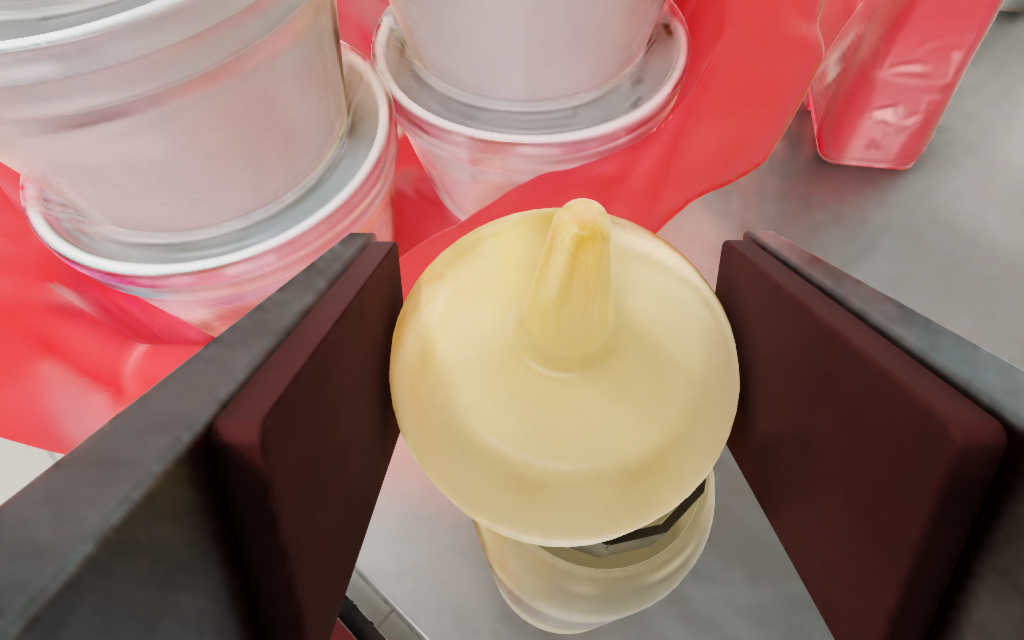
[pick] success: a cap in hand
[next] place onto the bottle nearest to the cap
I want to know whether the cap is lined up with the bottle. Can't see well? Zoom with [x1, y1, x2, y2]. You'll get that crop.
[300, 10, 930, 640]
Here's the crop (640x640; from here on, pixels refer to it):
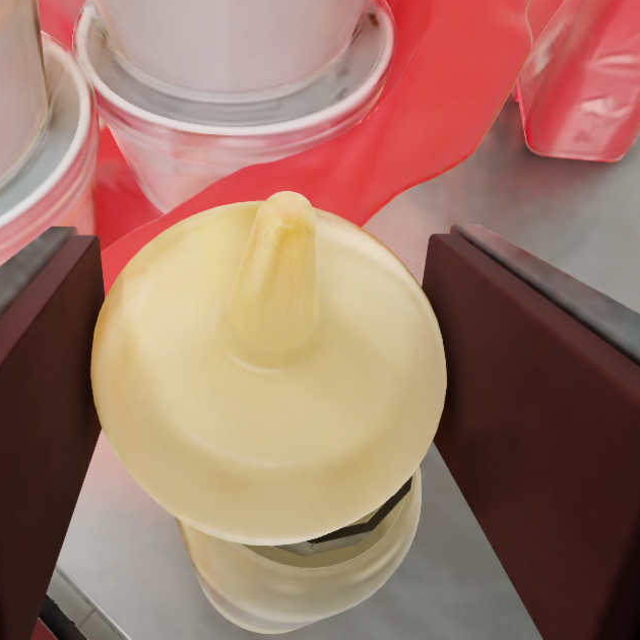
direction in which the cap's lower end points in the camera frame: [0.03, 0.41, 0.91]
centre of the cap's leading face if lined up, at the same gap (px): (328, 376)
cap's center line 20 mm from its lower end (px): (270, 324)
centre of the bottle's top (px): (310, 430)
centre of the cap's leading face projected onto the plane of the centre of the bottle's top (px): (255, 434)
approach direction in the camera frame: [0.03, 0.52, 0.86]
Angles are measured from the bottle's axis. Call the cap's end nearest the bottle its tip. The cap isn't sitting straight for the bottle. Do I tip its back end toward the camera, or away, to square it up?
Away
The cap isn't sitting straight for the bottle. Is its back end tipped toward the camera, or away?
Toward
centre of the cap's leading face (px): (261, 381)
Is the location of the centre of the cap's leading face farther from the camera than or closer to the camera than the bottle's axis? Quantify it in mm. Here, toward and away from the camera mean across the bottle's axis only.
3 mm closer
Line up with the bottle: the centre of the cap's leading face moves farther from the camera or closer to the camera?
farther
